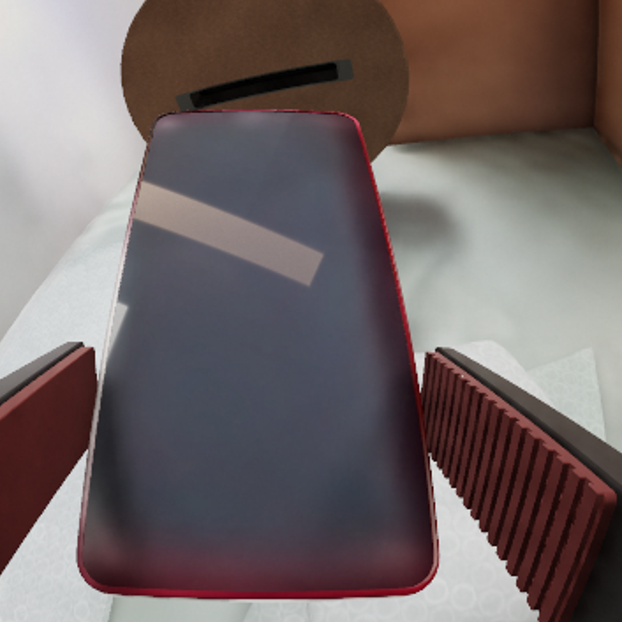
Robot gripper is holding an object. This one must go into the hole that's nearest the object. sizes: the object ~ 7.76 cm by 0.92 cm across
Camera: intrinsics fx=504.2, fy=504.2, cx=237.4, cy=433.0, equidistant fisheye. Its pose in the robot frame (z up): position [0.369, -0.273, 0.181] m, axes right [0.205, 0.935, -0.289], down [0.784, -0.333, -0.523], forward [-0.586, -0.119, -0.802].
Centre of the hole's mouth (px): [262, 84]
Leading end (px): [255, 117]
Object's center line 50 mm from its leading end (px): [257, 195]
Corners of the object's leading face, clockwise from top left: [164, 111], [347, 112], [344, 130], [166, 129]
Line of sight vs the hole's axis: 19 degrees
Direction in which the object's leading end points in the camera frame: [0.02, -0.92, 0.39]
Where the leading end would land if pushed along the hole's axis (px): [267, 65]
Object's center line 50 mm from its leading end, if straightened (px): [243, 177]
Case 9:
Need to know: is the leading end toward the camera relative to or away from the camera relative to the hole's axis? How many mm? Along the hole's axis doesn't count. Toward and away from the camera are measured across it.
Toward, 11.3 mm
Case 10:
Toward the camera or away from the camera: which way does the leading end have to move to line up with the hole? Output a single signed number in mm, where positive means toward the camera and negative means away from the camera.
-11.3
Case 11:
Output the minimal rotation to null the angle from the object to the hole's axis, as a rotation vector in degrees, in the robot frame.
[-3, -9, -3]
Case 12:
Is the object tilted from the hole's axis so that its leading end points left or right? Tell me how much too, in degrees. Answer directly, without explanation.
Left, 6 degrees
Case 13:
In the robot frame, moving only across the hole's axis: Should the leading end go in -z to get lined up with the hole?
Yes
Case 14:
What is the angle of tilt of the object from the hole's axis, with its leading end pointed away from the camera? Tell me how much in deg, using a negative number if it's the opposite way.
-7
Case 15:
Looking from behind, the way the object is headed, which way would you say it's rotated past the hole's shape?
Clockwise.
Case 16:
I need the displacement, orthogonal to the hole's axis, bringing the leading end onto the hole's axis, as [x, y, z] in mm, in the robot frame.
[-1.6, -4.9, -10.0]
